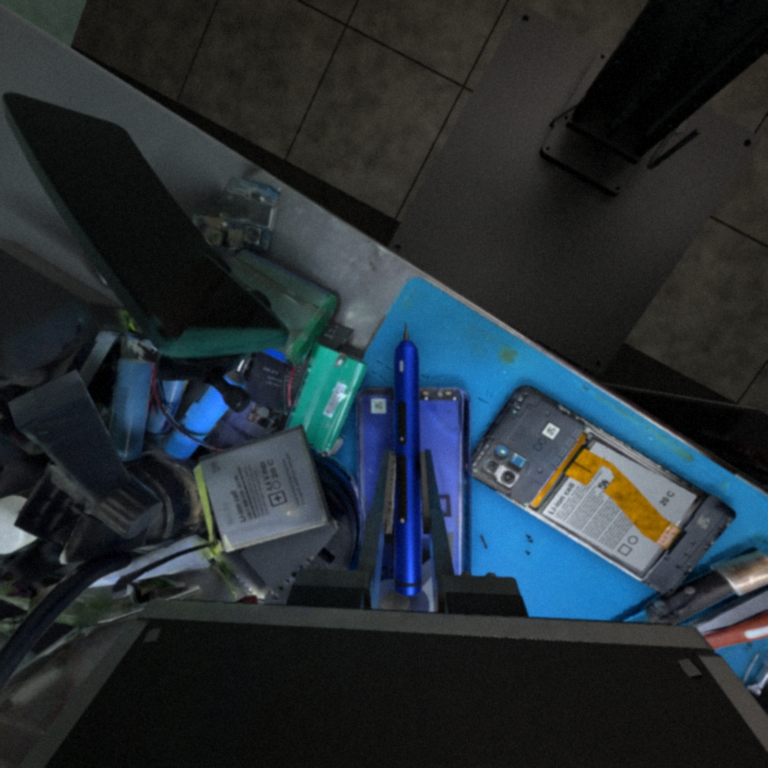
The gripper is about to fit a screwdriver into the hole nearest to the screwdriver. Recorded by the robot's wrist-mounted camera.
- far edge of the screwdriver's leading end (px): (407, 584)

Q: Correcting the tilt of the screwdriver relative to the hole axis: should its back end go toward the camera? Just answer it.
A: yes

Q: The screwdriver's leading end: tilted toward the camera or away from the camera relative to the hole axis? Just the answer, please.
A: toward
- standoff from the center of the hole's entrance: 4 mm
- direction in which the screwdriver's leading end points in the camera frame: [0.00, 0.99, -0.12]

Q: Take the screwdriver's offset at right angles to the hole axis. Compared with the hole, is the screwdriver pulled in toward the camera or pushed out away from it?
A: Pushed out

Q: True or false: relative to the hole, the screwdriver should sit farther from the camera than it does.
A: False
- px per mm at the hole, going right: 1.7
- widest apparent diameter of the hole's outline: 30 px
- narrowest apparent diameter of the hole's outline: 23 px
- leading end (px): (408, 590)
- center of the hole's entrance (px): (395, 602)

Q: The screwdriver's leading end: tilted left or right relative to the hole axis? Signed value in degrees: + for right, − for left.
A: -1
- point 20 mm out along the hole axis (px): (394, 570)
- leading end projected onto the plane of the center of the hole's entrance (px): (408, 597)
